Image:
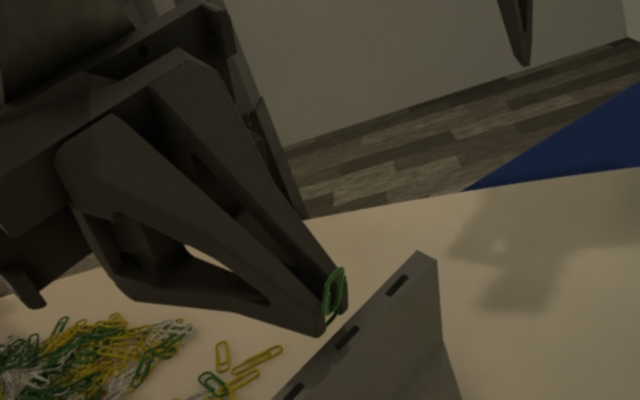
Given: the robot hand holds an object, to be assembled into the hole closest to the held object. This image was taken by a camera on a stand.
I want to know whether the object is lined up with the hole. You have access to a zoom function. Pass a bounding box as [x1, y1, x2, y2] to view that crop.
[240, 220, 420, 400]
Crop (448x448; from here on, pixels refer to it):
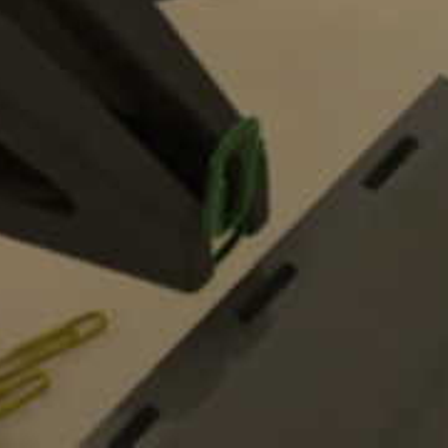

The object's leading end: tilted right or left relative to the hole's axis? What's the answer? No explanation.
Left

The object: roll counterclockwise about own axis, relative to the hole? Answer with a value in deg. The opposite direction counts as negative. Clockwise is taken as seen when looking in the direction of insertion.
1

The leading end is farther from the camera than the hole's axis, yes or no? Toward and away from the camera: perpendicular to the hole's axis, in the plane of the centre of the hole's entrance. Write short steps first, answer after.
Leading end at (222, 255), hole at (266, 292)
Gap along the axis ≈ 5.7 mm
Pushed straight in, it lands at (230, 286)
Its miss has a component of 15.3 px farther from the camera
Scale that way ≈ 7.38 px/mm
Offset = 15.3 / 7.38 = 2.1 mm
Answer: Yes

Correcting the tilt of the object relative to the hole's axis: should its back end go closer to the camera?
No

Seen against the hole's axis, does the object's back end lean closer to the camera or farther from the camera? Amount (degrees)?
Closer, 14°

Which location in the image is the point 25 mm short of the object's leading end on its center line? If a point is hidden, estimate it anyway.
(239, 145)

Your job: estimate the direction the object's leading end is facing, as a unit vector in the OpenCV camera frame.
[-0.05, 0.58, 0.81]

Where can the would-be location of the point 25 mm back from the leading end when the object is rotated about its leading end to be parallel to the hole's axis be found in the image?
(181, 104)
